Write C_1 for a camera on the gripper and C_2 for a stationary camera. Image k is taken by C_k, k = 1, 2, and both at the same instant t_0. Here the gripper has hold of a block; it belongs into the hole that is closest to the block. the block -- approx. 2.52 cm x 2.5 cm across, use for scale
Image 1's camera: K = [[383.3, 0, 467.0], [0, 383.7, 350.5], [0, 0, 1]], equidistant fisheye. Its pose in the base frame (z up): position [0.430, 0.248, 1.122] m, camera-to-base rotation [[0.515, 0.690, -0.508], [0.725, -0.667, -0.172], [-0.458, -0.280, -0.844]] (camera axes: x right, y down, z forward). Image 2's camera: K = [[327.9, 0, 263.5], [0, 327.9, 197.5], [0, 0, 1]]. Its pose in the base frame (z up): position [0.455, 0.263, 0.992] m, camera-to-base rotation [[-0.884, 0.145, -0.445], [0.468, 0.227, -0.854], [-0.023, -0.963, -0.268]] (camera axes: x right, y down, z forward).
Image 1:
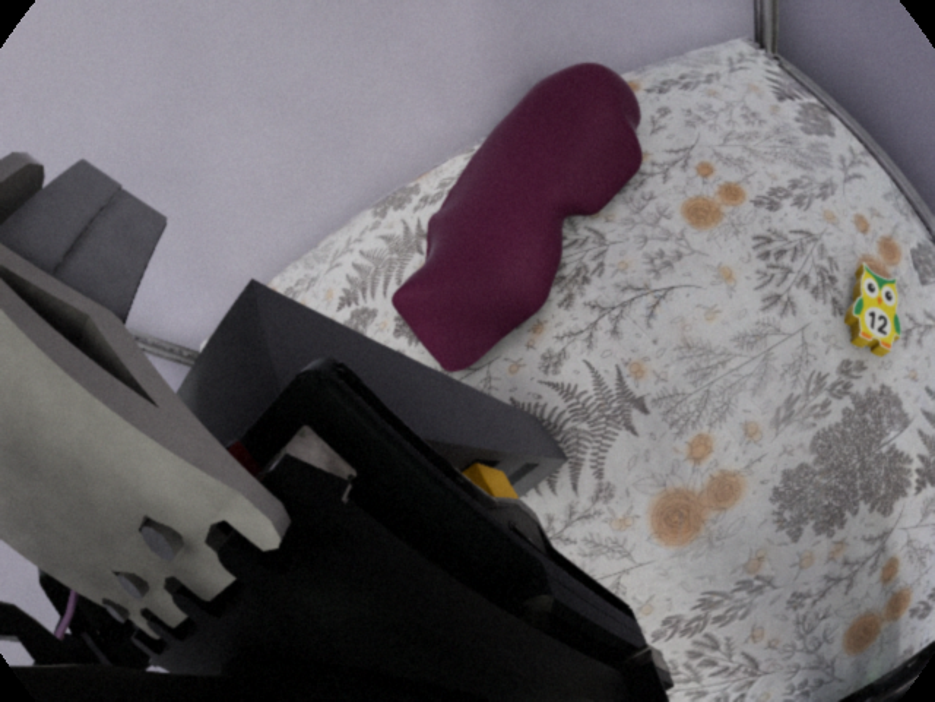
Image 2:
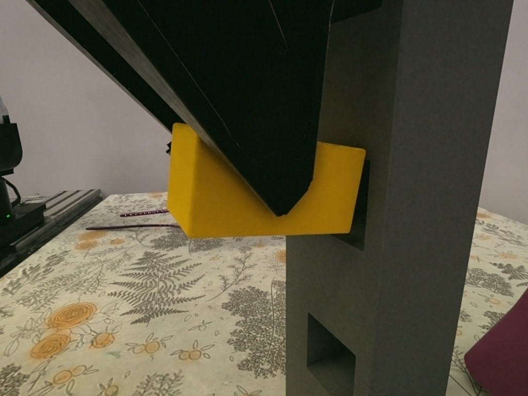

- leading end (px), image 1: (468, 482)
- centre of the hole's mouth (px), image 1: (466, 478)
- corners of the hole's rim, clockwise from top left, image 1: (427, 496), (475, 458), (501, 461), (458, 494)
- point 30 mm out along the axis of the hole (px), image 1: (501, 531)
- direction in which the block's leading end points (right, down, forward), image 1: [-0.42, -0.64, 0.64]
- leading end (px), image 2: (332, 183)
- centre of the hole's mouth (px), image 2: (335, 196)
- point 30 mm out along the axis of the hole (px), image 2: (257, 211)
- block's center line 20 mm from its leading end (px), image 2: (279, 180)
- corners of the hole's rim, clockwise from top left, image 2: (311, 149), (370, 160), (363, 252), (309, 223)
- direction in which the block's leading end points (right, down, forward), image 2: [0.88, 0.02, 0.48]
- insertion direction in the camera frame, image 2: [0.88, -0.15, 0.44]
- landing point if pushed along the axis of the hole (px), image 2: (341, 182)
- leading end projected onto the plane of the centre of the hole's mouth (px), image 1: (464, 475)

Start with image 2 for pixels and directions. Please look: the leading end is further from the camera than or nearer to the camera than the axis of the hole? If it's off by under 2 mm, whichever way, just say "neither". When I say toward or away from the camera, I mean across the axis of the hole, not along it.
nearer

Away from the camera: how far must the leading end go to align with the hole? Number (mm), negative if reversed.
4.1

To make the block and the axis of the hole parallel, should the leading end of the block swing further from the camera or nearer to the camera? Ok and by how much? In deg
3 deg nearer

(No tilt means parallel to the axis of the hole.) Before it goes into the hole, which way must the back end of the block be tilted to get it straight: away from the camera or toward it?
The back end must be tilted 3° away from the camera.

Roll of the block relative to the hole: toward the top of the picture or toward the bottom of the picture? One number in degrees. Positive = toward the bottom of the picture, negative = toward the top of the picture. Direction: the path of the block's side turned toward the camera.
0

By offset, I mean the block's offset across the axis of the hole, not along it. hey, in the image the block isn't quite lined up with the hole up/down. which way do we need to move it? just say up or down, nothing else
down

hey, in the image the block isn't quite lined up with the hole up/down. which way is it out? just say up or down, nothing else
up

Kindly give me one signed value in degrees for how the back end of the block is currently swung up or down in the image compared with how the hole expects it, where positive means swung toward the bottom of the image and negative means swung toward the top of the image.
-10°

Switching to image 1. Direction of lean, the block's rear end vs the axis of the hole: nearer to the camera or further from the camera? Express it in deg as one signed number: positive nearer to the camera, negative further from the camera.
9

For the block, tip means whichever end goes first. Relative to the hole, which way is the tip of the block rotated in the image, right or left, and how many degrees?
Right, 4 degrees
